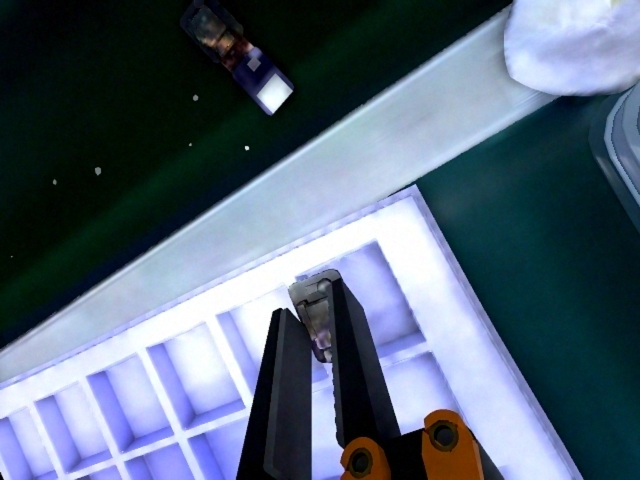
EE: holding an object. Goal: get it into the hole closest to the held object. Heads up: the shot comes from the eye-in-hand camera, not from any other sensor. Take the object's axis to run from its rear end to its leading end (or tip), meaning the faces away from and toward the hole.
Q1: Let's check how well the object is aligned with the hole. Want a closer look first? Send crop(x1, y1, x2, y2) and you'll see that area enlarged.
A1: crop(200, 170, 510, 480)
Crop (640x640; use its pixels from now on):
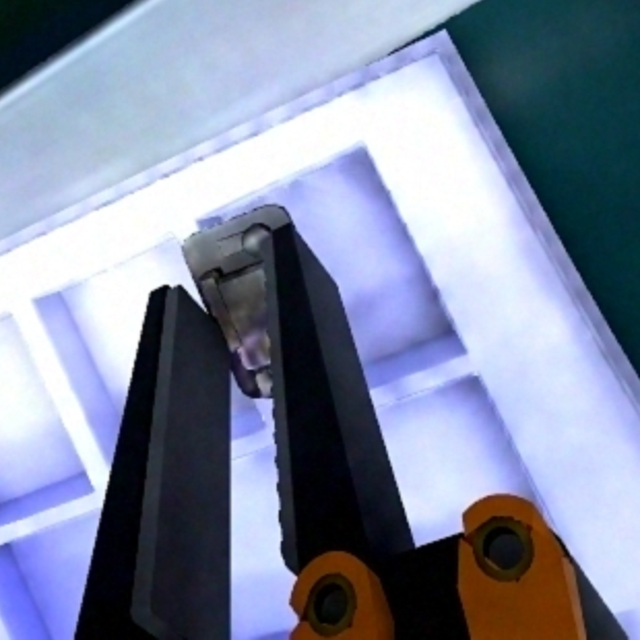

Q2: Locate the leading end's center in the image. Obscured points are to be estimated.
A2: [264, 301]

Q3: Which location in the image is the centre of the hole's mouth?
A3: [325, 283]

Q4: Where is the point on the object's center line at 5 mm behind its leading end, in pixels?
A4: [259, 308]

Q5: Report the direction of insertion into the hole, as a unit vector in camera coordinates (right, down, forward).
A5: [0.25, -0.08, 0.96]

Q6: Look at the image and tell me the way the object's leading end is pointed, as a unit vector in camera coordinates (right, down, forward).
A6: [0.23, -0.10, 0.97]

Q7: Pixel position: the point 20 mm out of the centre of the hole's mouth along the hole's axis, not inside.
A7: [312, 308]

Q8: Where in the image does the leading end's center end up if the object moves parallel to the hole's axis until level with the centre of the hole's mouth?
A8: [281, 278]

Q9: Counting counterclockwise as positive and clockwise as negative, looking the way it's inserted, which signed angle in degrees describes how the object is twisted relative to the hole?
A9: -4°

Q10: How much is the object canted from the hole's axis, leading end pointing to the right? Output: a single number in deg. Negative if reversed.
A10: -1

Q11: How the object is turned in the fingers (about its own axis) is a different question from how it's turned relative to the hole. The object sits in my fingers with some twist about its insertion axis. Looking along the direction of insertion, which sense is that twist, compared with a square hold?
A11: Clockwise

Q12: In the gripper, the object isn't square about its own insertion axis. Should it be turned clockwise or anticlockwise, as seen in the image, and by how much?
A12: anticlockwise, 5°
